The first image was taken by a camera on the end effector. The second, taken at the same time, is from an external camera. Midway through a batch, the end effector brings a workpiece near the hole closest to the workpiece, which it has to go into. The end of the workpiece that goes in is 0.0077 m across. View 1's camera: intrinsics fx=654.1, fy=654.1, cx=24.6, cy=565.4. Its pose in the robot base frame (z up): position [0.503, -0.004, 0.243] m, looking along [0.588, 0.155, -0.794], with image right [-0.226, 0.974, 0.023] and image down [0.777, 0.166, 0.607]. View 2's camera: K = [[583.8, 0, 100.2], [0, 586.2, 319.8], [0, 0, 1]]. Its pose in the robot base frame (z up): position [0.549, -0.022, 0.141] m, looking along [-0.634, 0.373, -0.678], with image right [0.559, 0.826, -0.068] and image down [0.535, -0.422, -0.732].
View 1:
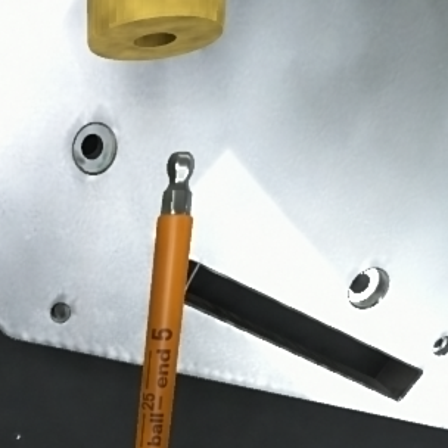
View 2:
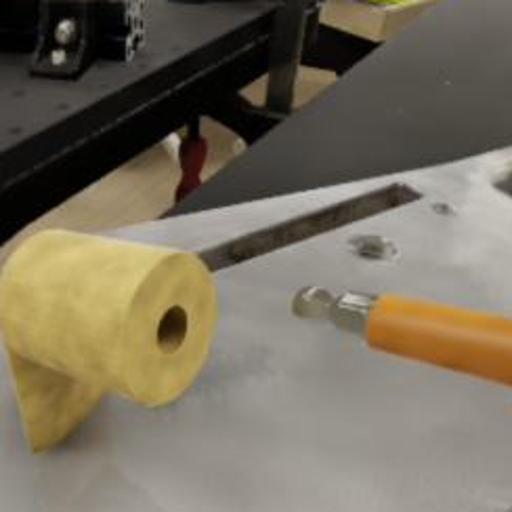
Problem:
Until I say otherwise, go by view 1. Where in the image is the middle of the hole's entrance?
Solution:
(154, 40)

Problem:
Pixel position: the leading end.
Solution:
(182, 153)

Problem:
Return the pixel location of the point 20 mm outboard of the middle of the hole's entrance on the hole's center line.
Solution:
(152, 152)

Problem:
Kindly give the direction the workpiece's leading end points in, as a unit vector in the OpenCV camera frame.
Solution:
[0.03, -0.93, -0.37]

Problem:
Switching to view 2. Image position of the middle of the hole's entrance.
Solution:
(172, 330)

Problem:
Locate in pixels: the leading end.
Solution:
(298, 302)

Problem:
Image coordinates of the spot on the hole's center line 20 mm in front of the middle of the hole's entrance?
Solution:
(278, 359)

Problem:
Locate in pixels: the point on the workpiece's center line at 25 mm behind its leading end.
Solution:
(490, 347)

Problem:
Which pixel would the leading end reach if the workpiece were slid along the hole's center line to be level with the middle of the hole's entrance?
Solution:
(180, 278)

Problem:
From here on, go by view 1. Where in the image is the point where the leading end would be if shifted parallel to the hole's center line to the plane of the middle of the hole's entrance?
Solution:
(186, 25)

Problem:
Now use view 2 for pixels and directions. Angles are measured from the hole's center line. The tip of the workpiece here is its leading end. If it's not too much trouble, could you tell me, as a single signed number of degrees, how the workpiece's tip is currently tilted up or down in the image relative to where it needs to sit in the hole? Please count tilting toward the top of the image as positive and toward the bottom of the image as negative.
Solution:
+2°

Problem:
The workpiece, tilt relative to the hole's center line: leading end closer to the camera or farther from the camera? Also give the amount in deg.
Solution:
farther, 5 degrees

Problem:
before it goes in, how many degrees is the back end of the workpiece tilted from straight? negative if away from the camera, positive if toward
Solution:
+5°

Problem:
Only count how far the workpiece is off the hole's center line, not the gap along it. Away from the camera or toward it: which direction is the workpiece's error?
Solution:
Toward the camera.

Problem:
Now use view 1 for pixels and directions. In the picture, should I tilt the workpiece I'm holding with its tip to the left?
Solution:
Yes
